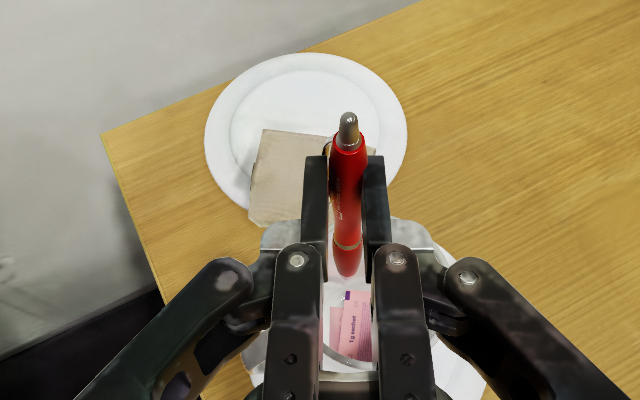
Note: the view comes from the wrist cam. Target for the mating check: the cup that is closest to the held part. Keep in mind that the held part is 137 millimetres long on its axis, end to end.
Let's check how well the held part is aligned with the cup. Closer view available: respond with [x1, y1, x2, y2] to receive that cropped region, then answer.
[170, 10, 560, 400]
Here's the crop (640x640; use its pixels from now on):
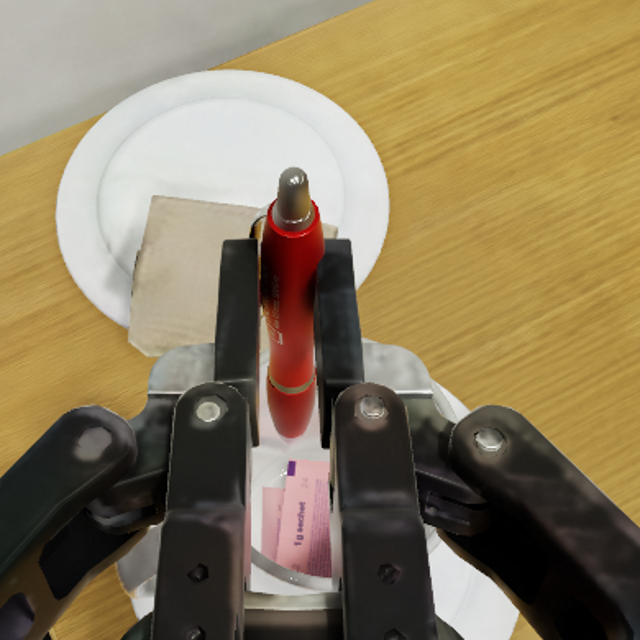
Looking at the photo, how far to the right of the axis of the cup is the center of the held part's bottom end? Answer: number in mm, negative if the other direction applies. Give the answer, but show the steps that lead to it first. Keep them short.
Lower end at x=290, y=437, cup at x=332, y=452
Gap along the axis ≈ 25.8 mm
Pushed straight in, it lands at x=289, y=462
Its miss has a component of 41.5 px left
Scale that way ≈ 2.98 px/mm
Offset = 41.5 / 2.98 = 13.9 mm
So: -13.9
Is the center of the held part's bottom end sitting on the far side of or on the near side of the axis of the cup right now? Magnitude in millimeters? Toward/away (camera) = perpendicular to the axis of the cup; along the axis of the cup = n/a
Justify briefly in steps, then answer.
Lower end at x=290, y=437, cup at x=332, y=452
Gap along the axis ≈ 25.8 mm
Pushed straight in, it lands at x=289, y=462
Its miss has a component of 15.2 px to the near side
Scale that way ≈ 2.87 px/mm
Offset = 15.2 / 2.87 = 5.3 mm
So: 5.3 mm to the near side
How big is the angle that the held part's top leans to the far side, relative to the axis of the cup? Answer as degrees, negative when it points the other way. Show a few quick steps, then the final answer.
If it were straight, the held part would be seen about 18° from end-on
It's seen about 19° from end-on
Its top leans 19 - 18 = 1° to the far side, so its lower end points to the near side
So: 1
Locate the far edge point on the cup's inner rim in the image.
x=343, y=341
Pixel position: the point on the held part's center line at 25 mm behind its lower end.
x=291, y=408
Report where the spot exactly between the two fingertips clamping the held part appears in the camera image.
x=287, y=270
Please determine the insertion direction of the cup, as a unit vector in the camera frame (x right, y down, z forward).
[0.03, 0.45, 0.89]
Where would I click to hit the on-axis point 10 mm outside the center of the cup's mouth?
x=334, y=442
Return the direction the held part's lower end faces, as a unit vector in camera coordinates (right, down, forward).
[0.04, 0.46, 0.89]
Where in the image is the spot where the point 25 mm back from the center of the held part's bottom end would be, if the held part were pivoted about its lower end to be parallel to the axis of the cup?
x=291, y=410
